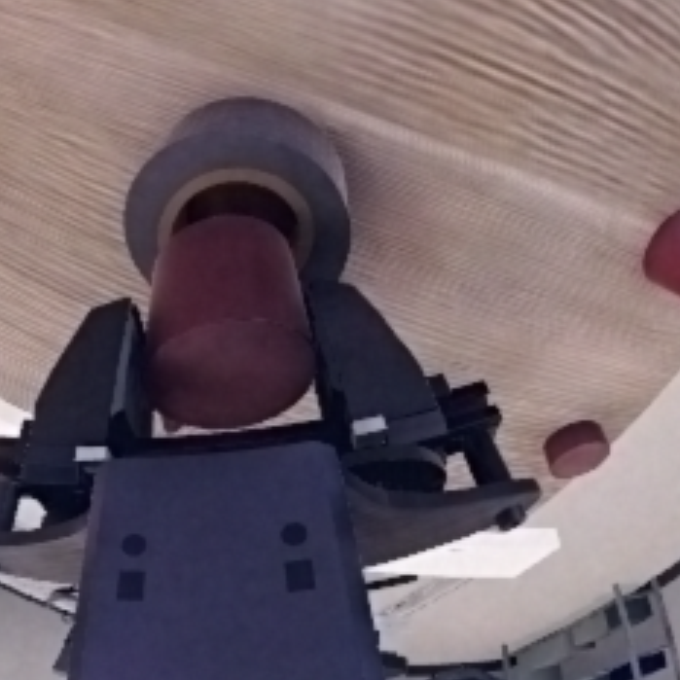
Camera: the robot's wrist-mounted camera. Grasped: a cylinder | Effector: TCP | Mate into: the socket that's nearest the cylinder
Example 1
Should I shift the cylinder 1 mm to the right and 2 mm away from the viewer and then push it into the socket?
No. That move goes the wrong way. Swing the cylinder's rear end 12 deg to the left, pivoting on its leading end. Move the cylinder 1 mm to the right and 2 mm toward the viewer. Then slide it straight in.
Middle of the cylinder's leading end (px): (221, 273)
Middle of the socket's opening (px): (233, 240)
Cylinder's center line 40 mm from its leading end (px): (228, 382)
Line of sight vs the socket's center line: 33 deg
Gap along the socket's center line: 15 mm
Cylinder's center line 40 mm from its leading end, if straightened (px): (191, 374)
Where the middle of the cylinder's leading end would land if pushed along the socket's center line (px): (229, 245)
